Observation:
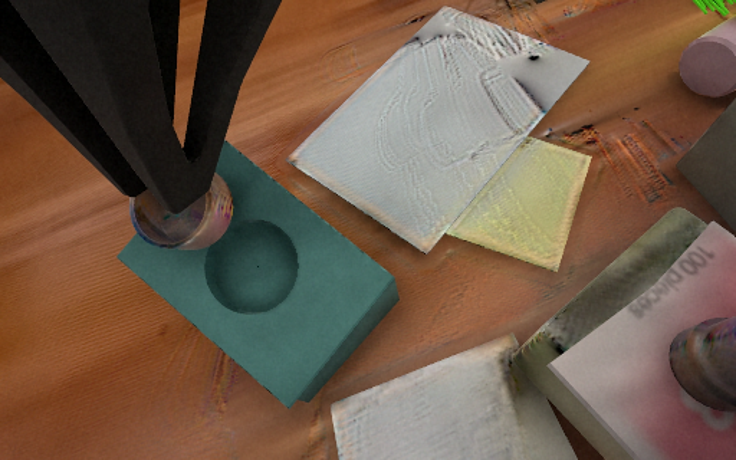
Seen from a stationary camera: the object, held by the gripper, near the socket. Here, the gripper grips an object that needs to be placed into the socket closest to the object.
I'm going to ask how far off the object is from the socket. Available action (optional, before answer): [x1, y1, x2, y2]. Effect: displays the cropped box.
[0, 50, 350, 400]
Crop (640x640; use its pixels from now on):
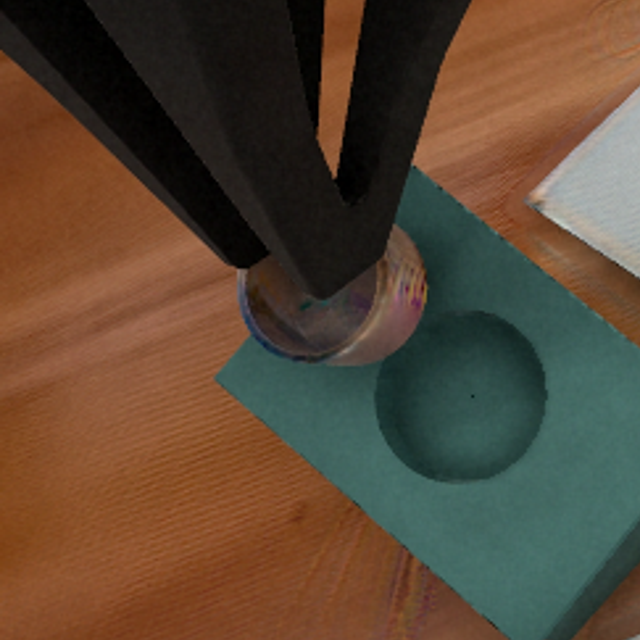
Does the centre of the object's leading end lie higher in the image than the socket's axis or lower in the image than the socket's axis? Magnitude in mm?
14.2 mm higher
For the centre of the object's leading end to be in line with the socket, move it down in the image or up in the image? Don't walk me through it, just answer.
Down
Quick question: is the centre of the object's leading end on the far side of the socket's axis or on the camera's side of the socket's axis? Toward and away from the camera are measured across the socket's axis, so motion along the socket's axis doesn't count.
Far side
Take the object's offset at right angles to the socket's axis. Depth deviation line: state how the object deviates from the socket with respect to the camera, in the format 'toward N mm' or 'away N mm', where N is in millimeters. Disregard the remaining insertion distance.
away 19.8 mm
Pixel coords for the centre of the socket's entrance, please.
(460, 395)
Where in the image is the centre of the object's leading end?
(356, 289)
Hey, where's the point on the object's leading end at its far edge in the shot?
(291, 274)
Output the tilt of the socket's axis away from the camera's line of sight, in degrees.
18.1
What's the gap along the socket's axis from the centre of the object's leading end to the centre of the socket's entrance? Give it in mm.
9.0 mm
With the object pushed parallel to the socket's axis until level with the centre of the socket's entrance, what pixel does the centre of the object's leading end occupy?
(378, 297)
